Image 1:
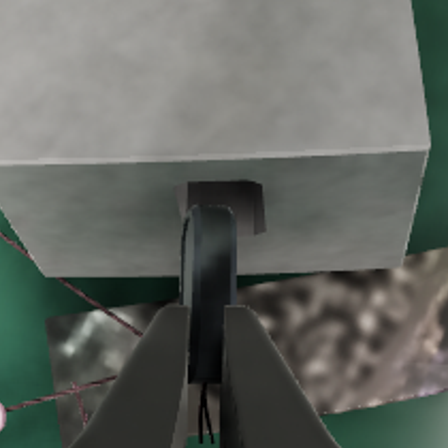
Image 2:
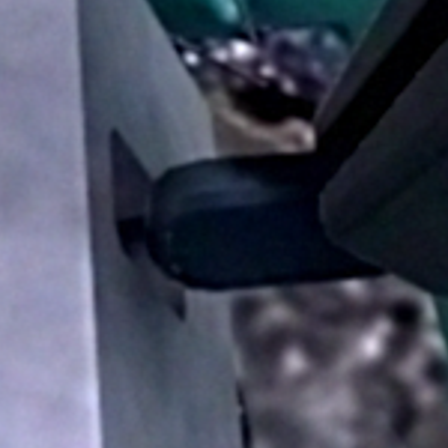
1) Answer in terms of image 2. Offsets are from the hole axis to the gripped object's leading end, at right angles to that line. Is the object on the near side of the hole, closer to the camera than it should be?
Yes

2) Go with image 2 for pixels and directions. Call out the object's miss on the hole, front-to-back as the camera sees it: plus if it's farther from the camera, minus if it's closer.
-2.6 mm

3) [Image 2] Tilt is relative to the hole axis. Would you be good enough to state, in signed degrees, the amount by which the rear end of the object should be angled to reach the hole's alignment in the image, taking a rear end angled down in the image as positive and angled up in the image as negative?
-6.7°

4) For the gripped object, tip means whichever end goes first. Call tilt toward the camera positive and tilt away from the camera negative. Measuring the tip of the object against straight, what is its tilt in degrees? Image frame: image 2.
+9.3°
